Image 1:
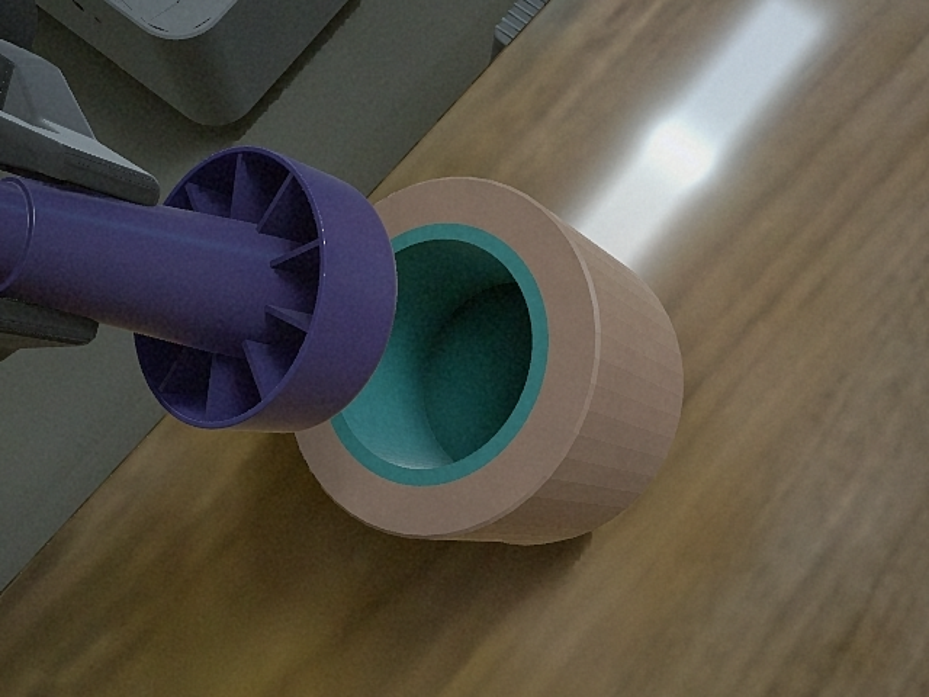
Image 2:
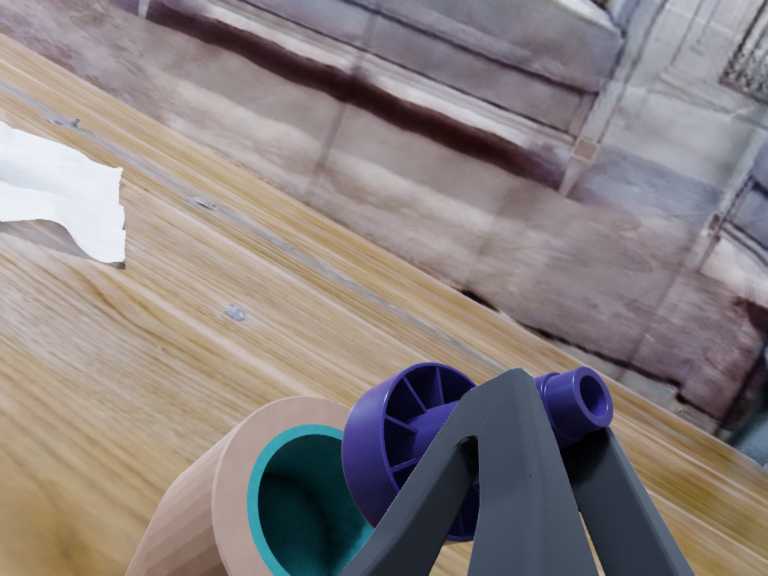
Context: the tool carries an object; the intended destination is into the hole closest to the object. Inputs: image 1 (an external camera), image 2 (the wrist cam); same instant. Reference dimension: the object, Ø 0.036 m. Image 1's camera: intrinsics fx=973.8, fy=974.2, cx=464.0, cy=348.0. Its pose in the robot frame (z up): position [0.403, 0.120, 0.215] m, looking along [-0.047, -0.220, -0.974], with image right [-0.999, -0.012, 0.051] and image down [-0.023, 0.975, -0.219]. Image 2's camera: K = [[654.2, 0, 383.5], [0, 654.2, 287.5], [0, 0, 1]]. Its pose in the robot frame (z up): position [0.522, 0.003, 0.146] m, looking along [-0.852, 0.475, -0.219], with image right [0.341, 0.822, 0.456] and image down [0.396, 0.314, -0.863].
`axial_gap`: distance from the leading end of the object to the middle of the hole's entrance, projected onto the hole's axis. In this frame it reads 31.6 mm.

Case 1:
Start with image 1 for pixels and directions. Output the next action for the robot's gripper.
Swing the object's rear end 4.7° up in the image and 4.8° closer to the camera, pivoting on its leading end. Then slide it straight in.
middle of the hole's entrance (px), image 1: [426, 351]
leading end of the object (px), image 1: [307, 305]
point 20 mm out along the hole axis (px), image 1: [356, 327]
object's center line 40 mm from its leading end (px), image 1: [36, 243]
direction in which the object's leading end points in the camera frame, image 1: [0.58, 0.13, 0.80]
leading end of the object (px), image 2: [402, 464]
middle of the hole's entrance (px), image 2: [328, 508]
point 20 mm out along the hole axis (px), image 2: [374, 482]
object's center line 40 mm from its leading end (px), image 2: [547, 412]
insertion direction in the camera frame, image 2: [-0.58, 0.51, 0.64]
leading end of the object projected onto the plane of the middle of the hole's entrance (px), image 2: [326, 507]
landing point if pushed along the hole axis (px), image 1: [428, 347]
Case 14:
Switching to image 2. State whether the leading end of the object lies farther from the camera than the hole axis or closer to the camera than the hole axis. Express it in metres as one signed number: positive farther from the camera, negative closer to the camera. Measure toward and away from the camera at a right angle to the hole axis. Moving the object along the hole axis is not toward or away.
0.000
